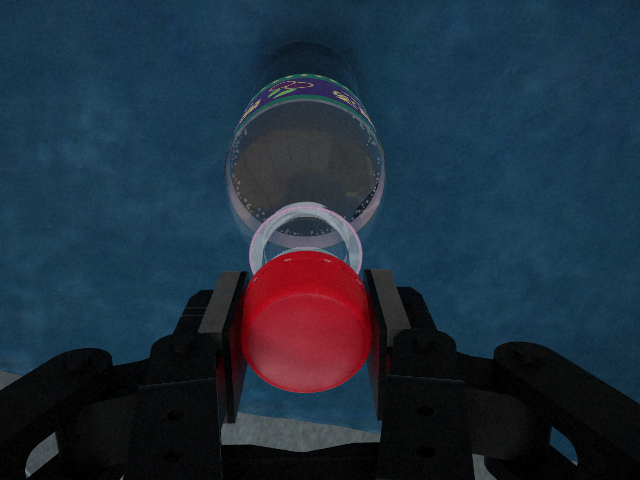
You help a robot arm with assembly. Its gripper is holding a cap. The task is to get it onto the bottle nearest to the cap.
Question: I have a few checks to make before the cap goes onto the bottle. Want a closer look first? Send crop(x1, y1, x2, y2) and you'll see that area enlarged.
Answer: crop(210, 170, 430, 390)
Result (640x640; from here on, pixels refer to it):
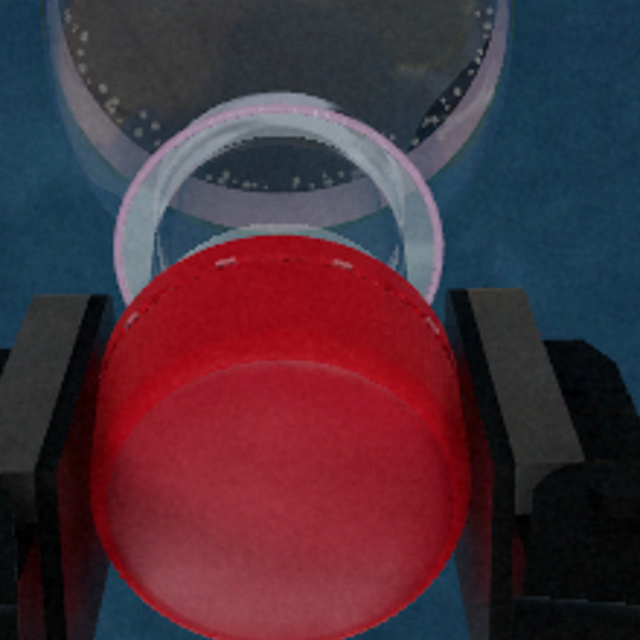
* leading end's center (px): [278, 392]
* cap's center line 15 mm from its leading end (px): [280, 494]
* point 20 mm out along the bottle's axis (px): [278, 469]
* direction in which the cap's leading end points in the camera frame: [-0.03, -0.44, 0.90]
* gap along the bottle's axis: 11 mm
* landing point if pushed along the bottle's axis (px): [279, 324]
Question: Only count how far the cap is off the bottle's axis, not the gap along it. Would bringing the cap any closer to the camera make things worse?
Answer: Yes
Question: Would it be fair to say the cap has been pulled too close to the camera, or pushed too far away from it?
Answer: pulled
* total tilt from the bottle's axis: 1°
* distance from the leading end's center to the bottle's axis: 2 mm
